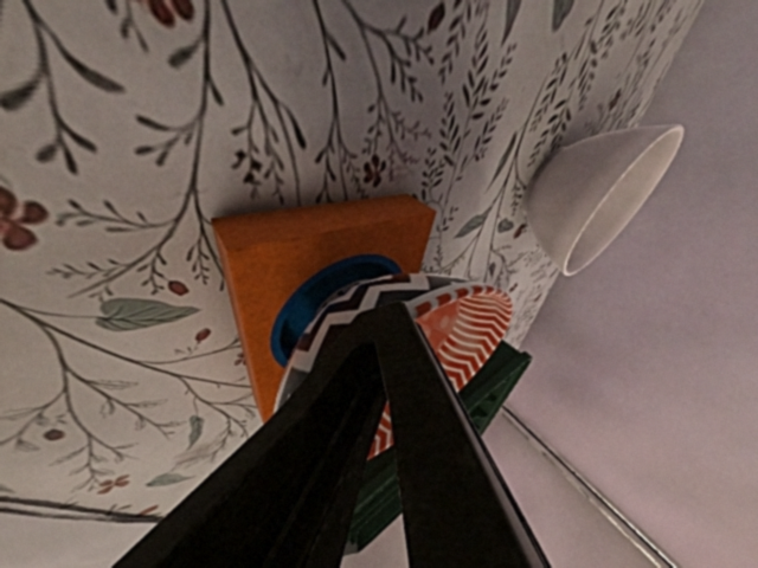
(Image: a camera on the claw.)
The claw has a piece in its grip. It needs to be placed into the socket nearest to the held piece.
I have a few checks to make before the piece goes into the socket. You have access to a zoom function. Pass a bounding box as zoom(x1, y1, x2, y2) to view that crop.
zoom(190, 180, 430, 420)
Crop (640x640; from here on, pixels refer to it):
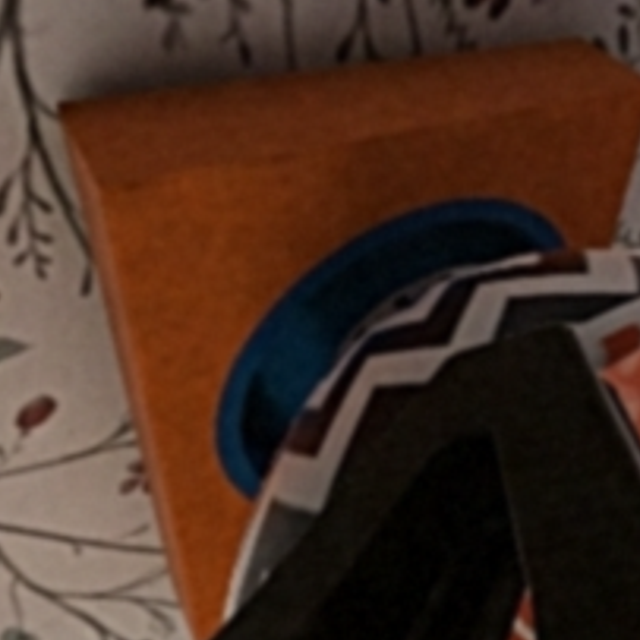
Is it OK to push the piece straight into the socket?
Not yet. Tilt the piece's back end 3 deg right, pivoting on its leading end. Move the piece 4 mm left and 4 mm away from the camera. Then guide it straight in.
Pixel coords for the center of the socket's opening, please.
(417, 370)
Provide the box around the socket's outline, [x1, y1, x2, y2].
[240, 218, 557, 499]
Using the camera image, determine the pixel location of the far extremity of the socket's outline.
(471, 436)
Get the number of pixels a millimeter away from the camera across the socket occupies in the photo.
2.7
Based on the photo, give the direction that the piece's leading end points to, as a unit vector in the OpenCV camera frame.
[-0.53, -0.61, 0.59]
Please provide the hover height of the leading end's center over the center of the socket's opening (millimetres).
3
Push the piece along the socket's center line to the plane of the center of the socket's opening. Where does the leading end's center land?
(426, 349)
